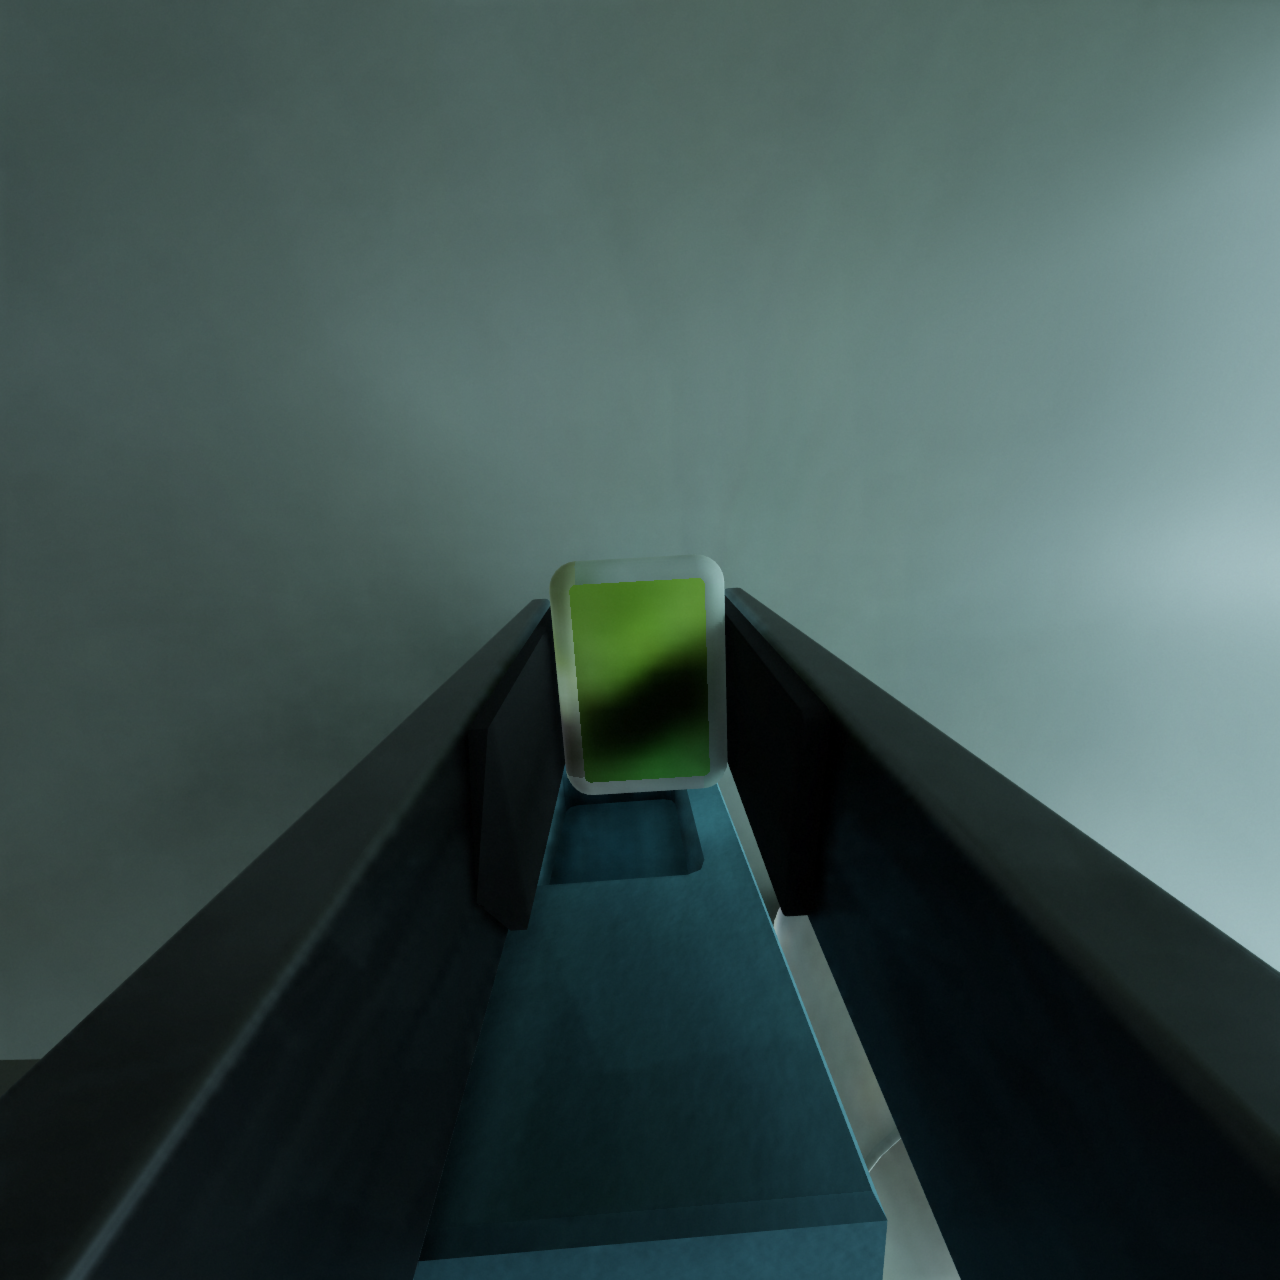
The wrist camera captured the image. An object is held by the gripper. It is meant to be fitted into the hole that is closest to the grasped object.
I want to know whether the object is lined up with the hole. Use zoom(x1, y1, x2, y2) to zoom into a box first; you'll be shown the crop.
zoom(250, 550, 820, 1120)
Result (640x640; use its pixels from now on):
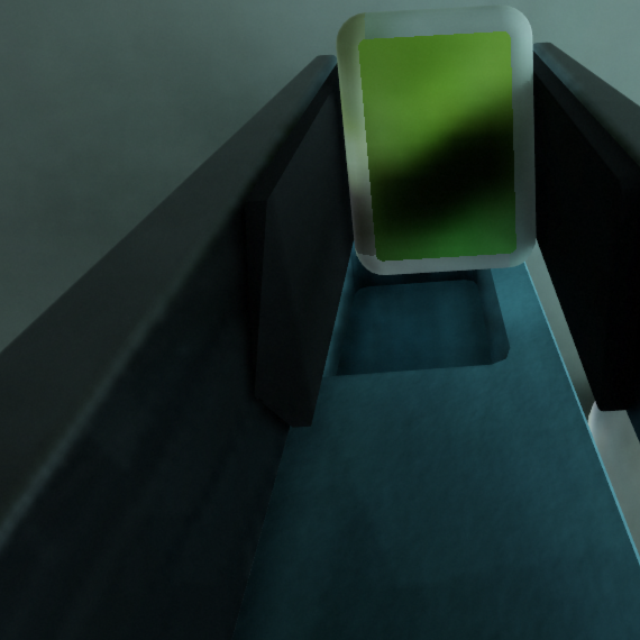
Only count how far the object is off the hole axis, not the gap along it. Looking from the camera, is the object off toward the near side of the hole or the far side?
Far side
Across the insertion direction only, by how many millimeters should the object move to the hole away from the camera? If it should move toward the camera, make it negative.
-4.5 mm
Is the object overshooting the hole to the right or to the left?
right
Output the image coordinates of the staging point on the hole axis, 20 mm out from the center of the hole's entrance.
(399, 173)
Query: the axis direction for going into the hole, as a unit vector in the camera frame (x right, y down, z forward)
[0.06, 0.98, 0.21]
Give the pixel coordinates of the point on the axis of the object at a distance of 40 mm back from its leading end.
(432, 26)
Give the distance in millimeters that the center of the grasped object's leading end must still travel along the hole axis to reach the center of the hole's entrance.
9.8 mm
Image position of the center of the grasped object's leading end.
(442, 206)
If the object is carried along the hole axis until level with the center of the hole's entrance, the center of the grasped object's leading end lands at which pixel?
(445, 246)
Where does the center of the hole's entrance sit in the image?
(406, 260)
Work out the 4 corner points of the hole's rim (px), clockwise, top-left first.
(347, 204), (472, 196), (513, 362), (282, 379)
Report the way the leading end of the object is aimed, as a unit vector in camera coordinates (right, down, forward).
[0.06, 0.98, 0.18]
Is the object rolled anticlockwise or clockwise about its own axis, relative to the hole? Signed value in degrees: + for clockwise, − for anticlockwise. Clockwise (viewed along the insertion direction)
0.5
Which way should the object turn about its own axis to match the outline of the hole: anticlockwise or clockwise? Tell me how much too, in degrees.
Anticlockwise, 0.5 deg
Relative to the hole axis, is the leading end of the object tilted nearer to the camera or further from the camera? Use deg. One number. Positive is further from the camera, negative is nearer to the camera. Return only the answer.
-1.2
